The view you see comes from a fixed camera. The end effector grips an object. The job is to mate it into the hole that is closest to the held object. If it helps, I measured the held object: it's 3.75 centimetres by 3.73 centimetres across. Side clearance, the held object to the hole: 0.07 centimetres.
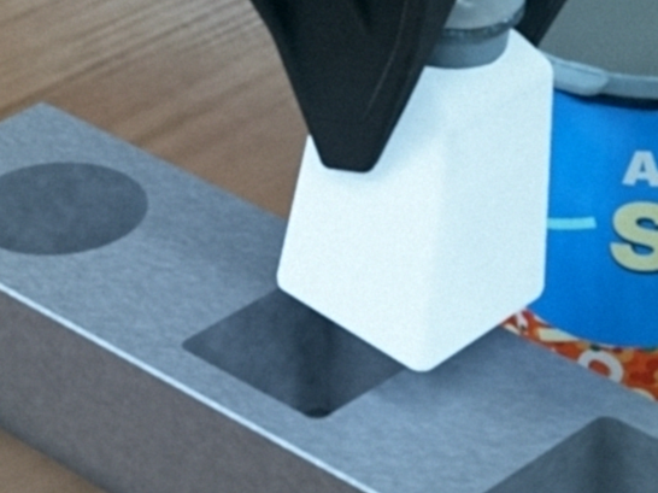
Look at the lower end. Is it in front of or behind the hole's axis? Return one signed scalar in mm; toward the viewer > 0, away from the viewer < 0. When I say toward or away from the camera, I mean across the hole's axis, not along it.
+7.2
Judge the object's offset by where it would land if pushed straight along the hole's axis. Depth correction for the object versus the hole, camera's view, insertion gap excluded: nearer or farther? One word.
farther
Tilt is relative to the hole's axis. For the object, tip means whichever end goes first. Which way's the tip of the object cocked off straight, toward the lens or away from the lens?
Away
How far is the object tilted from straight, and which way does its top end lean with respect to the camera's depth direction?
5 degrees, top end toward the camera
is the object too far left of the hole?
no
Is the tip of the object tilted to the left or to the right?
The tip is tilted to the left.
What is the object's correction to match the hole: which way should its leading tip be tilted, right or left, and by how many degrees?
Right, 6 degrees
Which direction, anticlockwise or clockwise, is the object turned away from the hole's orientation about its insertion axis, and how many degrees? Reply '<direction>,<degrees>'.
anticlockwise,3
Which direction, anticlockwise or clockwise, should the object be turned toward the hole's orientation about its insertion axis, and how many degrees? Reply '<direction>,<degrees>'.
clockwise,3
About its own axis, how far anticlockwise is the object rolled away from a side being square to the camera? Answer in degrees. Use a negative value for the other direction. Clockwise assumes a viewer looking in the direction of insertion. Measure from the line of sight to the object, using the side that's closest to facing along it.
-36
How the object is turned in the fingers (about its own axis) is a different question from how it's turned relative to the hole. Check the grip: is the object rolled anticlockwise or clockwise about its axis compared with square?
anticlockwise
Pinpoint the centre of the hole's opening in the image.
[315, 341]
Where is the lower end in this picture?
[409, 290]
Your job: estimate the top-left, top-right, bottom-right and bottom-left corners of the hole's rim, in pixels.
[175, 345], [313, 267], [455, 338], [317, 422]
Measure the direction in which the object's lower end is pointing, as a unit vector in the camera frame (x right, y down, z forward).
[-0.07, 0.80, 0.59]
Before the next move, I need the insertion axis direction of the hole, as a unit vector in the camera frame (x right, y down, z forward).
[0.03, 0.85, 0.52]
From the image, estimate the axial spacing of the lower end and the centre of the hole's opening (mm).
16.1
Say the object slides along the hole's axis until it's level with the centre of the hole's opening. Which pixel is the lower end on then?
[410, 361]
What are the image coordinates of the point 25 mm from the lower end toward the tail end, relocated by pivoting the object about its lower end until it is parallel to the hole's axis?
[409, 176]
